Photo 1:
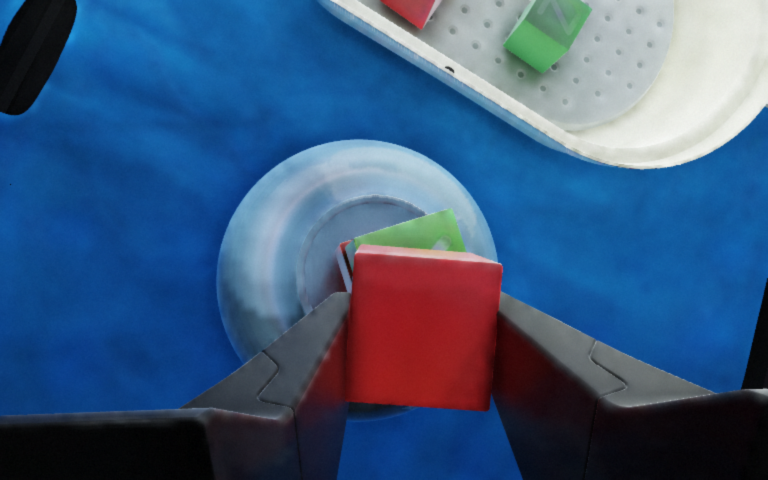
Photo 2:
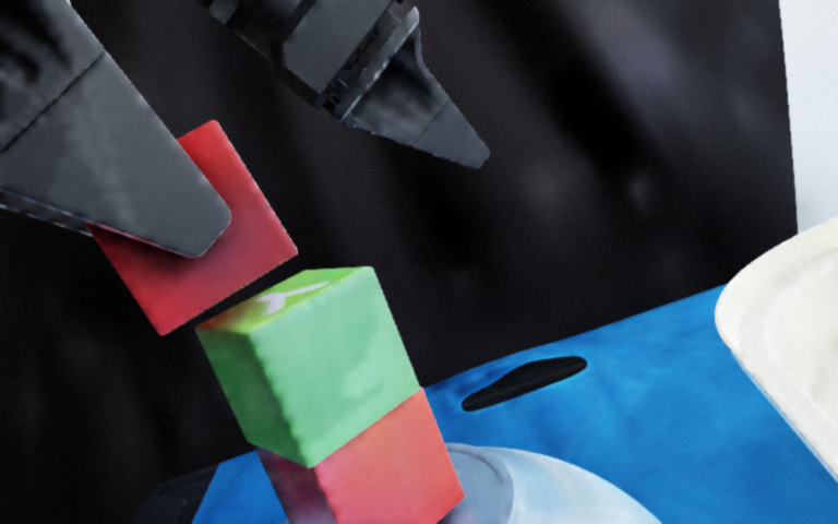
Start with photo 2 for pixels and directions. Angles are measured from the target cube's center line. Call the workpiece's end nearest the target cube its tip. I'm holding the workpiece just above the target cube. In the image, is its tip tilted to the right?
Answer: Yes

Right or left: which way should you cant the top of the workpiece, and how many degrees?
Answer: Right, 9 degrees

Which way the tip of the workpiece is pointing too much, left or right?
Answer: It points too much to the right.

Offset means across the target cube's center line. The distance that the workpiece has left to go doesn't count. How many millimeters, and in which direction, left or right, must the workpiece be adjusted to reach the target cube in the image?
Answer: 8 mm, right

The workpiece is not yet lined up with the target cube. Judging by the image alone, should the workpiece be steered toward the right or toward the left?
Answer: Toward the right

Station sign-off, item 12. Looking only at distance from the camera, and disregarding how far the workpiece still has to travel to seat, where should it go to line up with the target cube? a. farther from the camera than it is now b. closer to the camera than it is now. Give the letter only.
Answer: b

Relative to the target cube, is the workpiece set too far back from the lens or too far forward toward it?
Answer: Too far back from the lens, 3 mm.

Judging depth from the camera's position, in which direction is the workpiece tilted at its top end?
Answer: Away from the camera's position
